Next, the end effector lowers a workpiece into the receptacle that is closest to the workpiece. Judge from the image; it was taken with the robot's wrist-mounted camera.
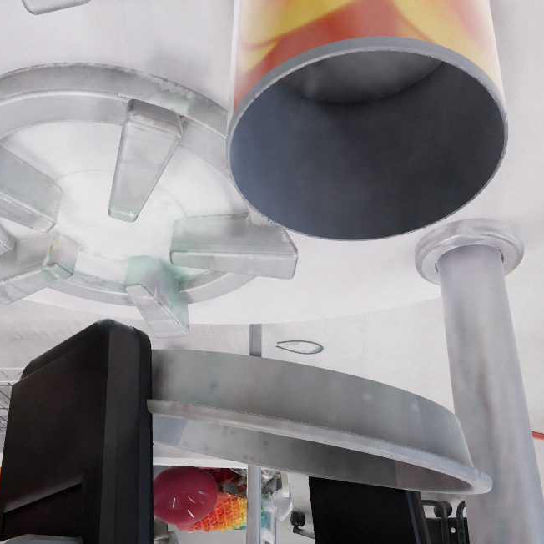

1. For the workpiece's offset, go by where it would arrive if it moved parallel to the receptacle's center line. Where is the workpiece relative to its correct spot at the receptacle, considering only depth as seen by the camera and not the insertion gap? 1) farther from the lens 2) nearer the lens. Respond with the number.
2
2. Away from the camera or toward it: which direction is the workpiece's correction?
Away from the camera.
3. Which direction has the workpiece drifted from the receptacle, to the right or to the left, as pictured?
It has drifted to the left.
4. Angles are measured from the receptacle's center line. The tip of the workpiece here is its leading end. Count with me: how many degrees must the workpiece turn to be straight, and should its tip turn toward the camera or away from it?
11 degrees, away from the camera.
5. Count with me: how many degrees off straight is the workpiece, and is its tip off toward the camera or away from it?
11 degrees, toward the camera.
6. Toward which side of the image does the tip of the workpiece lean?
Right
